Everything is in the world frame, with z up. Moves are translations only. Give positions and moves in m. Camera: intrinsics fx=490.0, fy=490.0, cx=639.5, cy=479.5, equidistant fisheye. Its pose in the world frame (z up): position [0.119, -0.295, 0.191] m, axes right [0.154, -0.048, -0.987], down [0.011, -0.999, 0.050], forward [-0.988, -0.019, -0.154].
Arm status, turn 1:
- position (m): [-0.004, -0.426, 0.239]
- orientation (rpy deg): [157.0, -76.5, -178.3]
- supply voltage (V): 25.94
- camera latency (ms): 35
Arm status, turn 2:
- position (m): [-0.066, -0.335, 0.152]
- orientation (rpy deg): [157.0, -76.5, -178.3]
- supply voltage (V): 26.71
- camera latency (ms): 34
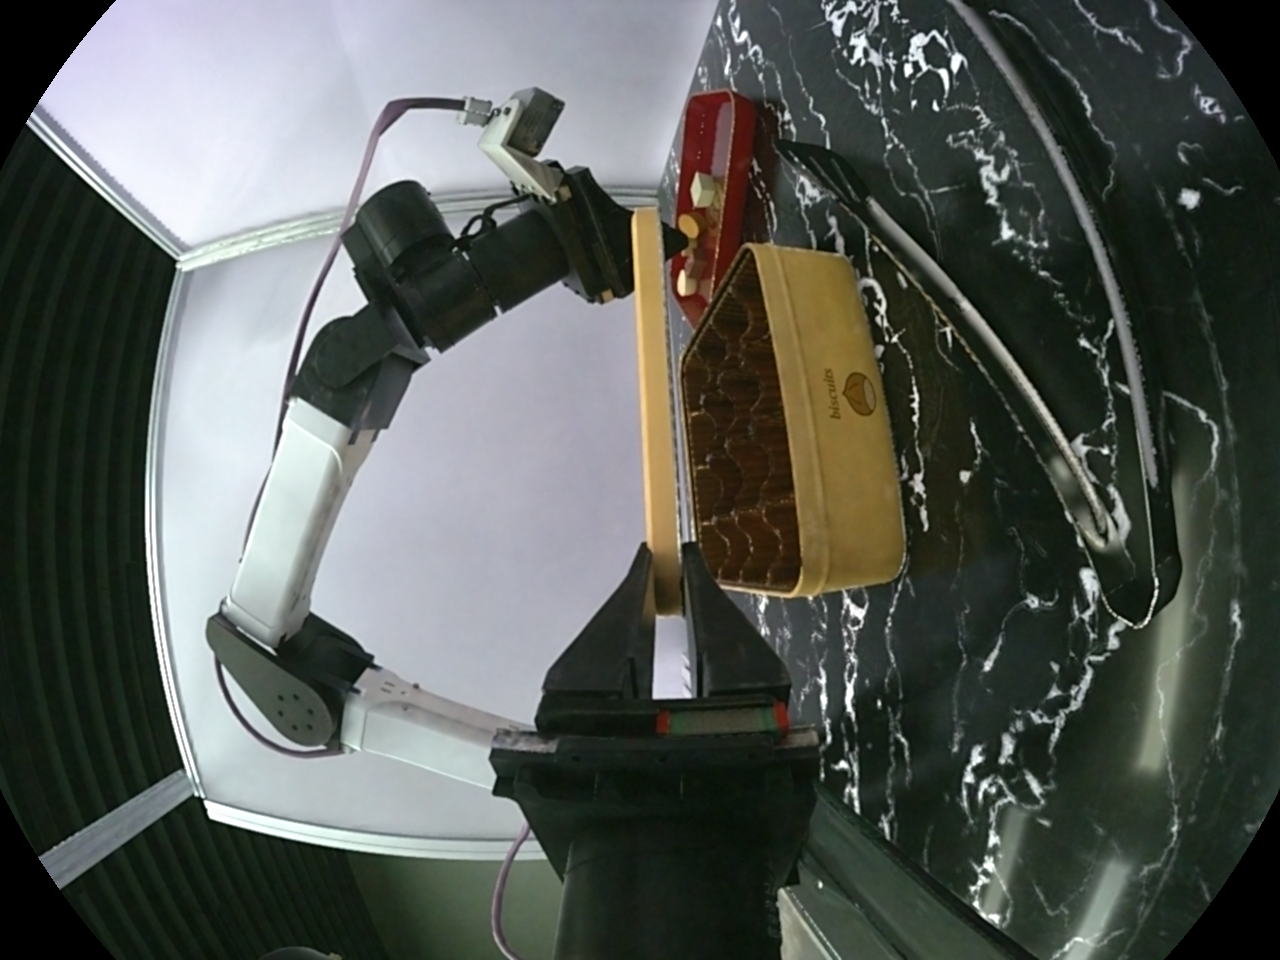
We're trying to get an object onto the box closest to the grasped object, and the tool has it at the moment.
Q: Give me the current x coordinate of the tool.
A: -0.066 m
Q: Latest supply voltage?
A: 26.71 V
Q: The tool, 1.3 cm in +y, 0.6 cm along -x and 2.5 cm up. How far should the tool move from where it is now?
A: [-0.006, 0.013, 0.025]
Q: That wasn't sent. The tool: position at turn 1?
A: [-0.004, -0.426, 0.239]
